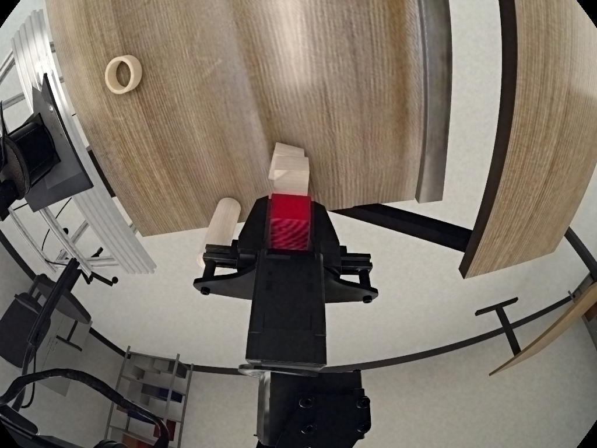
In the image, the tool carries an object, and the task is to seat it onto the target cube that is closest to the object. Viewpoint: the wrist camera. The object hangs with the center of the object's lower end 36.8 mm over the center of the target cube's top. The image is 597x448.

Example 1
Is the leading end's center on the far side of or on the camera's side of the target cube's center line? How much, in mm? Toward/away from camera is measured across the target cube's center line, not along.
Camera's side, 0.1 mm
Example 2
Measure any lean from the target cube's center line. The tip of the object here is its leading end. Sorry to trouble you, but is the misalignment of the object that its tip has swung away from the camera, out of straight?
Yes
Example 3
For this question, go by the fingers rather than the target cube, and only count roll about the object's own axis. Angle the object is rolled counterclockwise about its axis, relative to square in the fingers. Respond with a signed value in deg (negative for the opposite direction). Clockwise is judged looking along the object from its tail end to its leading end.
-1.1
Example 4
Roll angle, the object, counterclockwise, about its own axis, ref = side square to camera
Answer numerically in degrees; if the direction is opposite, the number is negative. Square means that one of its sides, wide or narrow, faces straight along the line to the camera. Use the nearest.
-2.7
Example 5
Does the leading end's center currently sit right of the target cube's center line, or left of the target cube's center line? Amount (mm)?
0.0 mm
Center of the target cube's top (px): [291, 185]
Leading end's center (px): [289, 211]
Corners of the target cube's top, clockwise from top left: [273, 169], [309, 171], [307, 200], [273, 199]
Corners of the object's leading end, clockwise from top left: [271, 193], [311, 196], [306, 228], [270, 225]
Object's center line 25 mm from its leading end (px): [289, 232]
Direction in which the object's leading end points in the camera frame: [-0.01, -0.60, 0.80]
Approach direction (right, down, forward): [0.00, -0.64, 0.76]
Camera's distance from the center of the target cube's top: 21.3 cm
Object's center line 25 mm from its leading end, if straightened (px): [288, 234]
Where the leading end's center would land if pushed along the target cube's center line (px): [291, 185]
